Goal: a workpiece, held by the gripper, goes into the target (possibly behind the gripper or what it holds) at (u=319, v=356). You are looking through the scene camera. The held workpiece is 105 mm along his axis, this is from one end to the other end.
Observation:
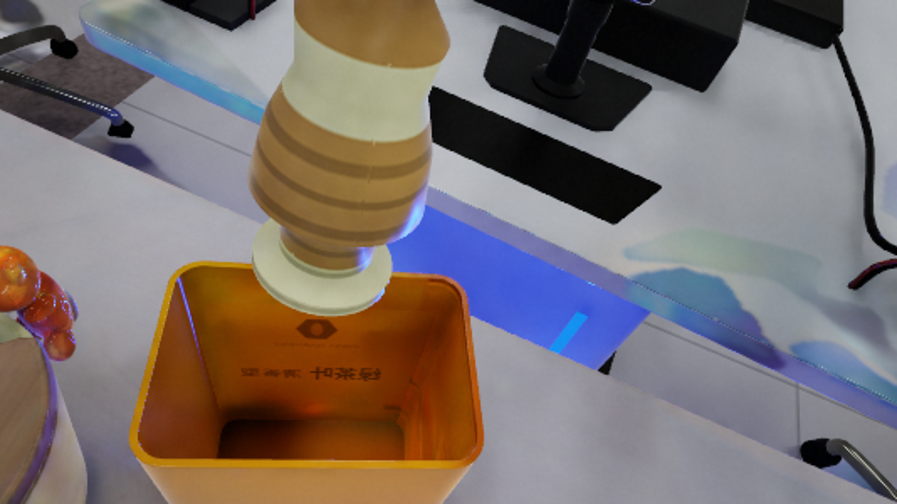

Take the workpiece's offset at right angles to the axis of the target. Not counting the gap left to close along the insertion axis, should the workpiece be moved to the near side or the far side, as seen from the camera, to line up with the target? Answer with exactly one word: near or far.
near
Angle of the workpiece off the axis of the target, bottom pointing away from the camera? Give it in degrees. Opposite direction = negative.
-7
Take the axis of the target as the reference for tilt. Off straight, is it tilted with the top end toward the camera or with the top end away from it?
Top away
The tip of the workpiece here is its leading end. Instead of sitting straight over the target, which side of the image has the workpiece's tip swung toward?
Left
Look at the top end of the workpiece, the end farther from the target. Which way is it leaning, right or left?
Right
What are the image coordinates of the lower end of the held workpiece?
[322, 262]
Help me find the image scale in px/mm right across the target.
3.8
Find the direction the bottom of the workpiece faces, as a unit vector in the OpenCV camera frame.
[-0.24, 0.65, 0.72]
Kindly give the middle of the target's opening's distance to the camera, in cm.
14.8 cm
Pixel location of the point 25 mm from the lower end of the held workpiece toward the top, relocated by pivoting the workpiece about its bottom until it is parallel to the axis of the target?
[327, 176]
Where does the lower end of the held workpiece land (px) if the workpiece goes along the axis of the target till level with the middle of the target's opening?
[317, 343]
